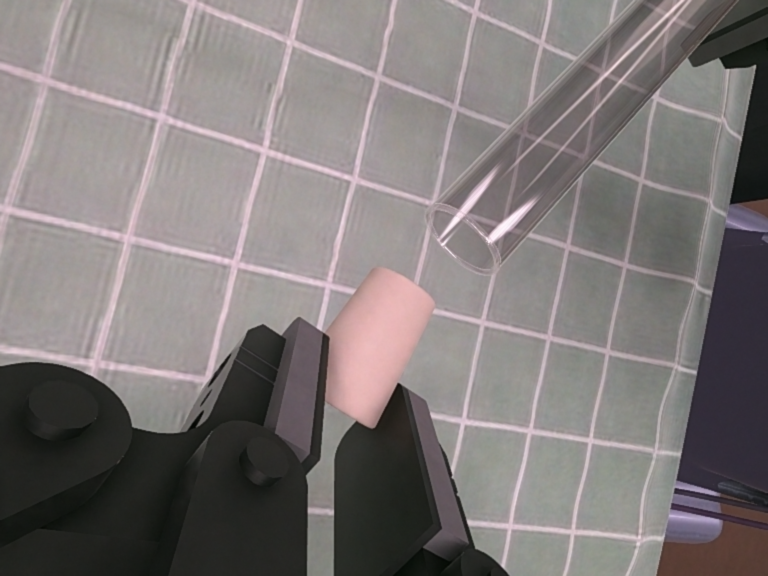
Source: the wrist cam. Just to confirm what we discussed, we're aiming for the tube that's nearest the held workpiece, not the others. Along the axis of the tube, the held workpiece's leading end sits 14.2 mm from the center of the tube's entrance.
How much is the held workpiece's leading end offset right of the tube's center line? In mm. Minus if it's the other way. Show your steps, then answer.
Leading end at (404,286), tube at (459,242)
Gap along the axis ≈ 14.2 mm
Pushed straight in, it lands at (448,240)
Its miss has a component of 9.6 px left
Scale that way ≈ 4.71 px/mm
Offset = 9.6 / 4.71 = 2.0 mm
Answer: -2.0
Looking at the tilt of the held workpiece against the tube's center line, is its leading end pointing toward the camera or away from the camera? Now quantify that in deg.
1° toward
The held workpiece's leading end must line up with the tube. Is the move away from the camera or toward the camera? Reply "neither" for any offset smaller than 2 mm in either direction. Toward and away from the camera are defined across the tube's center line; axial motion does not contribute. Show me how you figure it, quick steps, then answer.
Leading end at (404,286), tube at (459,242)
Gap along the axis ≈ 14.2 mm
Pushed straight in, it lands at (448,240)
Its miss has a component of 5.8 px away from the camera
Scale that way ≈ 1.89 px/mm
Offset = 5.8 / 1.89 = 3.1 mm
Answer: Toward
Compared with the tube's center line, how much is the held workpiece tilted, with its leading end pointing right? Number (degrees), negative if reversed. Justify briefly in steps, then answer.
Leading end at (404,286)
20 mm back along its center line: (353,369)
If it were straight, that would be at (337,357)
The difference has a component of 19.9 px right
At about 5.03 px/mm, that's 19.9 / 5.03 = 4.0 mm
Its back end leans asin(4.0 / 20) = 12° that way, so its leading end points left
Answer: -12
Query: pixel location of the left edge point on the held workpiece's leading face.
(373,266)
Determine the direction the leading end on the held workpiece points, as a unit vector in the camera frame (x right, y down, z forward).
[0.52, -0.83, 0.22]
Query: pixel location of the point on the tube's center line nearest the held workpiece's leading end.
(414,290)
